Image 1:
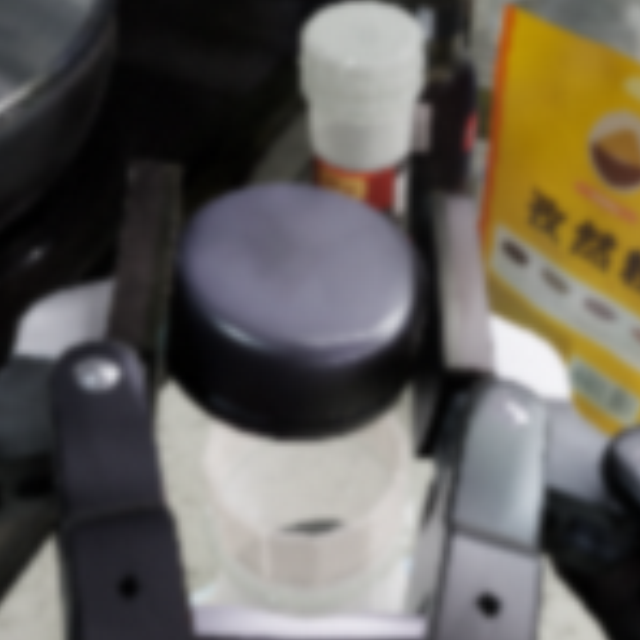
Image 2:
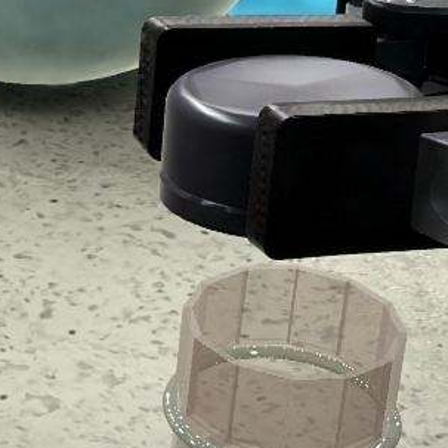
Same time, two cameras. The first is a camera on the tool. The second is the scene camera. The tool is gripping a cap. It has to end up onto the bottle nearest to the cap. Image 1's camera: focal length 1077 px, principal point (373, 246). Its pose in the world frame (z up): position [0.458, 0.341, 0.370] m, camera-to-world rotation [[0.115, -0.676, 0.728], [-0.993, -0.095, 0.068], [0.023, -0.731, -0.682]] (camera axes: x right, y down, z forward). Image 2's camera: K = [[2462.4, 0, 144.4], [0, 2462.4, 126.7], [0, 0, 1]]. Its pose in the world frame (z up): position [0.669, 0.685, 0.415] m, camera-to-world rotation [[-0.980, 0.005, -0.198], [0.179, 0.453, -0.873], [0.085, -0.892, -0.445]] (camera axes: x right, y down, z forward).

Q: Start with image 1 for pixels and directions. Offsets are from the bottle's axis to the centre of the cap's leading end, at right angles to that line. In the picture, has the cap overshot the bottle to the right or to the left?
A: It has overshot to the left.
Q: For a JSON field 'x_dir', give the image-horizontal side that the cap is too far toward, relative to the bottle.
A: left
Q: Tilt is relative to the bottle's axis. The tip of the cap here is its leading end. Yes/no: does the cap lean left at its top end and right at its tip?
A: no
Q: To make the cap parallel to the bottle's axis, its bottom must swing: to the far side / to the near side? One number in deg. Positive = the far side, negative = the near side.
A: 1
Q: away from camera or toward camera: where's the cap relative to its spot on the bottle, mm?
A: away from camera, 4 mm
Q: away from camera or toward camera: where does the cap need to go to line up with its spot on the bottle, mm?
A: toward camera, 4 mm
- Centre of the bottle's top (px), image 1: (307, 451)
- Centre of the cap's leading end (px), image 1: (288, 340)
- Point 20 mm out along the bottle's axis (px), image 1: (304, 376)
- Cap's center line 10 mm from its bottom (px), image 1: (297, 296)
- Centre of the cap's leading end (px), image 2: (292, 197)
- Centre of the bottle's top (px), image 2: (294, 319)
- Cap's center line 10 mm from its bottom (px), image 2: (295, 135)
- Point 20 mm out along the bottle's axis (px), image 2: (309, 209)
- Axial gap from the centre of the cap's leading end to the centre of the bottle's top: 24 mm
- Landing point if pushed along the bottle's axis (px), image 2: (275, 330)
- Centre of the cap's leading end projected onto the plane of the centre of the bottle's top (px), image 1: (293, 432)
